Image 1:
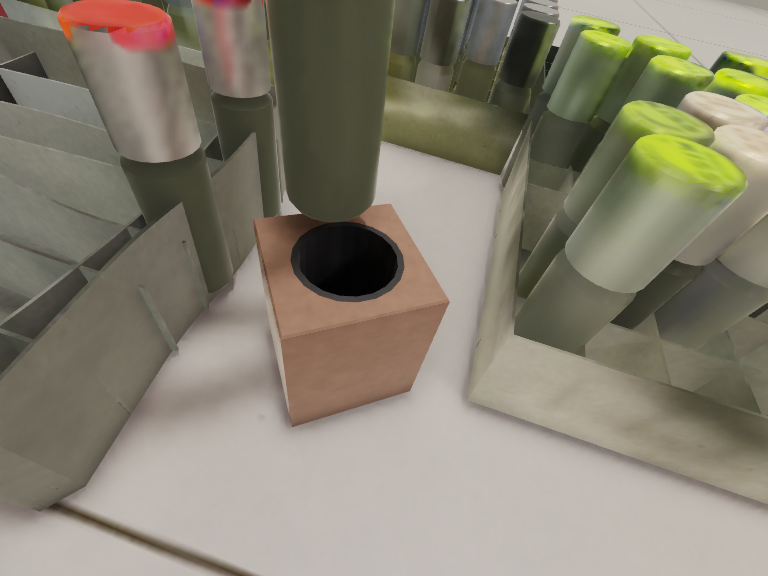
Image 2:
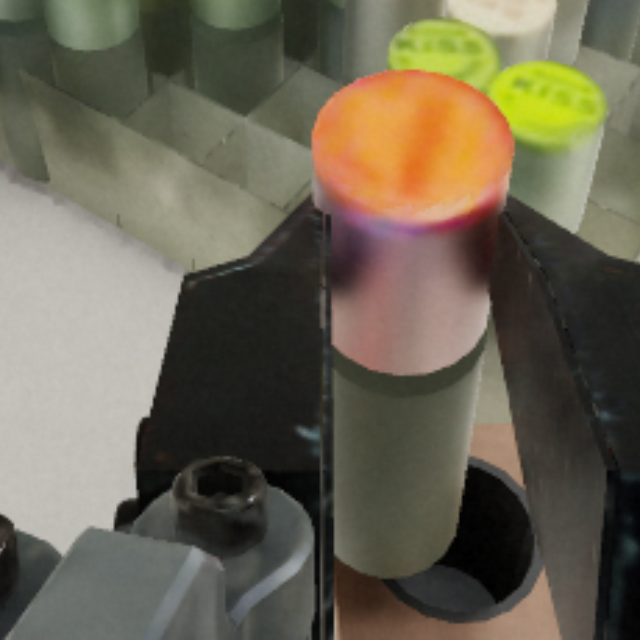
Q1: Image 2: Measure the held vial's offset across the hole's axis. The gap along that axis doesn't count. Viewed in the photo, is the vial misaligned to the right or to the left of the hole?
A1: Left
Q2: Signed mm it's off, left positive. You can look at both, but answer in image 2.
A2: 10 mm
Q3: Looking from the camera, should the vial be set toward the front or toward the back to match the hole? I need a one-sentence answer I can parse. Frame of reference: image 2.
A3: It should be set toward the back.
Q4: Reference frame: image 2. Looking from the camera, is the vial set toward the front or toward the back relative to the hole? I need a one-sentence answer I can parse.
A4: It is set toward the front.
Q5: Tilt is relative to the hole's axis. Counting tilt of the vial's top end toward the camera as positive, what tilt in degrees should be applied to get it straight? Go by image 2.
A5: -2°
